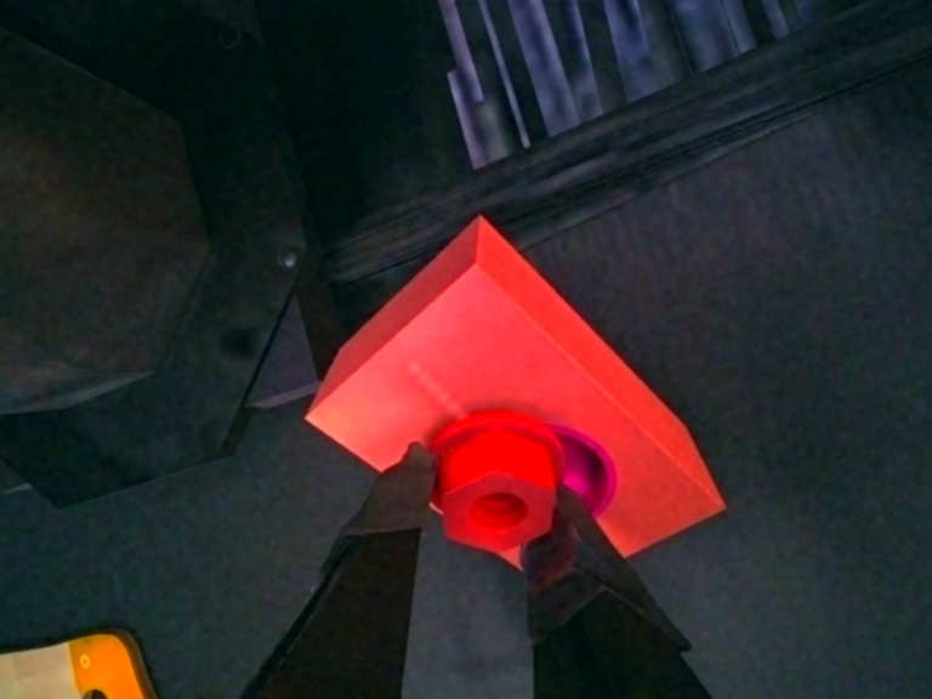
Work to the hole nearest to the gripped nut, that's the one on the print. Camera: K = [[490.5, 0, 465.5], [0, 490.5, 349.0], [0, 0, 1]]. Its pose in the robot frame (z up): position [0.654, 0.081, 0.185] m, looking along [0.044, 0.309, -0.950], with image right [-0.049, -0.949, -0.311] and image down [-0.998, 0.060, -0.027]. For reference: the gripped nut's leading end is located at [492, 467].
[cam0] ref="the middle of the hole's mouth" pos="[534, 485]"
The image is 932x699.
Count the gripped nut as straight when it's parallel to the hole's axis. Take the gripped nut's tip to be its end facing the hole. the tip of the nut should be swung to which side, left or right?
right
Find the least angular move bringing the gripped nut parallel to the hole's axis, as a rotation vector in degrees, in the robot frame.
[-5, 1, -3]
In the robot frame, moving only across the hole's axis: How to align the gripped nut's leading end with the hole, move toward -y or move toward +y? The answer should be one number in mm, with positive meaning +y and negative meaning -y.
-8
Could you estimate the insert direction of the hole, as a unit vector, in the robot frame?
[0.56, 0.18, -0.81]
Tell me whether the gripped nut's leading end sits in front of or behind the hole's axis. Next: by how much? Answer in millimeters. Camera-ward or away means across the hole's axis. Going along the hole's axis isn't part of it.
in front, 13 mm
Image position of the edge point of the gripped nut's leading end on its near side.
[488, 412]
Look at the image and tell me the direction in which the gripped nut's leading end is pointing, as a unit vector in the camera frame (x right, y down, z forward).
[-0.05, -0.52, 0.85]
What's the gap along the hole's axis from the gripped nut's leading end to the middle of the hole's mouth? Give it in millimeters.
6 mm
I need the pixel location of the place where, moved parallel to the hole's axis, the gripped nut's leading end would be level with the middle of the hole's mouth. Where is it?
[492, 449]
